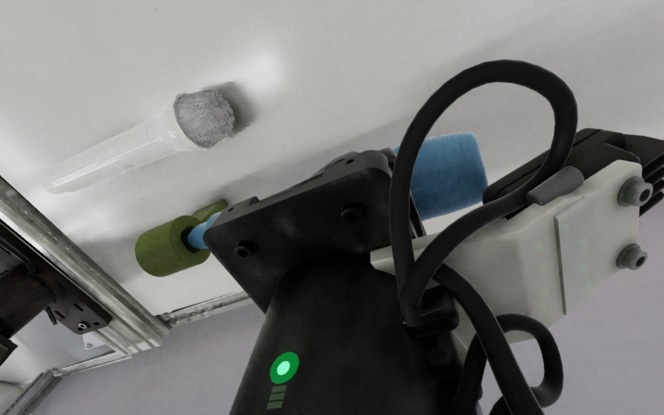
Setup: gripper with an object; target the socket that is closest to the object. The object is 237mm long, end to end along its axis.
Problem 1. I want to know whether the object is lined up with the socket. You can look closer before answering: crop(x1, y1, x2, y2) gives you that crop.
crop(140, 190, 240, 290)
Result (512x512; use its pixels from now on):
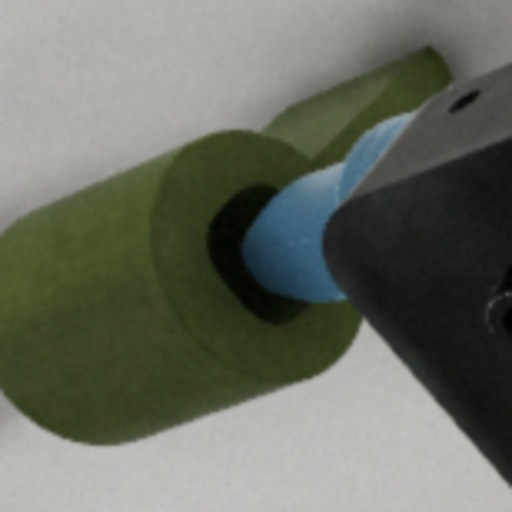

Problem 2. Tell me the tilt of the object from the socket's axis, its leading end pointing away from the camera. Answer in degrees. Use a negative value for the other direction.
12

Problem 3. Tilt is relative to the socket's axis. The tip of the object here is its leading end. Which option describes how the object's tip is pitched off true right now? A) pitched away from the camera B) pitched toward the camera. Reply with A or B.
A
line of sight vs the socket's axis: 47 deg
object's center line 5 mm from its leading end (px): [302, 242]
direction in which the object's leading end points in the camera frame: [-0.86, 0.21, 0.47]
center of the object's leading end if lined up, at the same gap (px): [285, 247]
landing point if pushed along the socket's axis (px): [270, 252]
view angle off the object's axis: 35 deg

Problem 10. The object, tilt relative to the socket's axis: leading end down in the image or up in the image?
up

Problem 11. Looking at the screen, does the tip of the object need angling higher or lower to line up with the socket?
Lower
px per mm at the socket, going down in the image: 5.6
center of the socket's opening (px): [270, 253]

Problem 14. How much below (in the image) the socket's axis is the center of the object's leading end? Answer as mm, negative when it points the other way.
-0.1
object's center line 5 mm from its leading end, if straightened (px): [306, 238]
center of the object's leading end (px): [285, 246]
